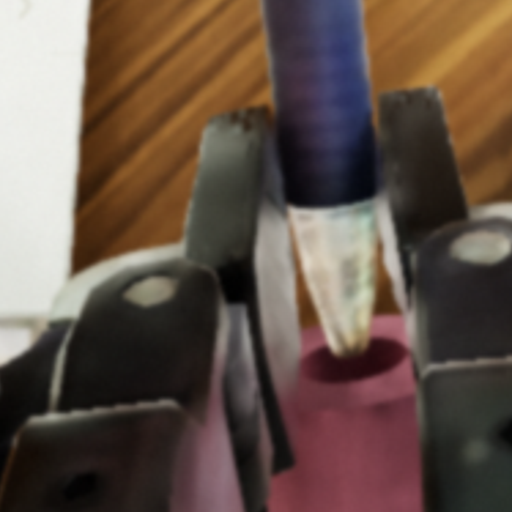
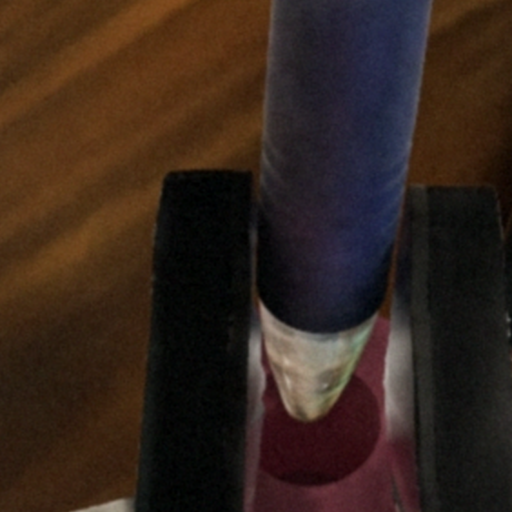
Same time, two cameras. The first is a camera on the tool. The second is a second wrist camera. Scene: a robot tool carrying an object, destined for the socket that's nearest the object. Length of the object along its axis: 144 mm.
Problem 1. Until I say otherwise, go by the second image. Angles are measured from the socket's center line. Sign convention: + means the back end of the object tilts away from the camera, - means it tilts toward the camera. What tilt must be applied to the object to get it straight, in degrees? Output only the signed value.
+5

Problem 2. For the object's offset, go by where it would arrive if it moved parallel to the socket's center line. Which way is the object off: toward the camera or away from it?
Away from the camera, 1.6 mm.

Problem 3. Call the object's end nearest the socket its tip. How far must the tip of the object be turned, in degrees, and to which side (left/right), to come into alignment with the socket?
2 degrees, right
